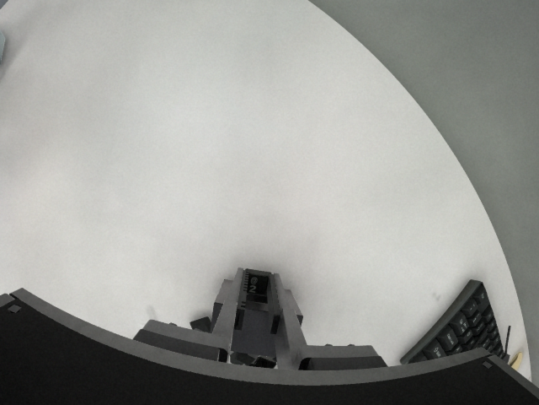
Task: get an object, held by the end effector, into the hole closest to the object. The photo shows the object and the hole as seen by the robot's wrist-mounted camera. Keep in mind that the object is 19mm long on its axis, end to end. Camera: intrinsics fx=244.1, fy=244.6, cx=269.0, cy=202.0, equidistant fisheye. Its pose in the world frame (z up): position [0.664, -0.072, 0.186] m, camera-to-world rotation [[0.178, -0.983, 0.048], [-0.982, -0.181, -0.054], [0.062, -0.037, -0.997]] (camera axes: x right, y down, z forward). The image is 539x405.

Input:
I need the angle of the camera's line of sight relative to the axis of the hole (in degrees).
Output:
70°

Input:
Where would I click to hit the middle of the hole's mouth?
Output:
(259, 298)

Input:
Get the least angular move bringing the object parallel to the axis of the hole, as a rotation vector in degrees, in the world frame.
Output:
[0, 4, -1]

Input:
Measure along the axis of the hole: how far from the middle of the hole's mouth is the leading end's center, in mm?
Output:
1.2 mm

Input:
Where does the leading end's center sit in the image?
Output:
(254, 295)

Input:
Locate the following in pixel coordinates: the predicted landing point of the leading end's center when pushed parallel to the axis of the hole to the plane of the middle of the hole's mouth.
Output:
(254, 297)

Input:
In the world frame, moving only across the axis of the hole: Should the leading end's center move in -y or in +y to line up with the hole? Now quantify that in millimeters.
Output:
-y, 3.7 mm

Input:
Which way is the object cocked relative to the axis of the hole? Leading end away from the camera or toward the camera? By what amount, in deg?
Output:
Away, 4°

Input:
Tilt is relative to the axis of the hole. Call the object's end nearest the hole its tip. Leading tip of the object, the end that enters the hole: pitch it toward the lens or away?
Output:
Toward the lens

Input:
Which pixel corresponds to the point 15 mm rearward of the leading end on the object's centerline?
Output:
(257, 275)

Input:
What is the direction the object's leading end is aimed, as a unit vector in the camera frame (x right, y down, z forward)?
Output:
[-0.17, 0.99, 0.02]

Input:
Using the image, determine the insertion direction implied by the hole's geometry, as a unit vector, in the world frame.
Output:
[-1.00, 0.00, 0.00]

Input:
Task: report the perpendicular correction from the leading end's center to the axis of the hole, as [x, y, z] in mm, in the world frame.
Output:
[0.0, -3.7, 0.1]
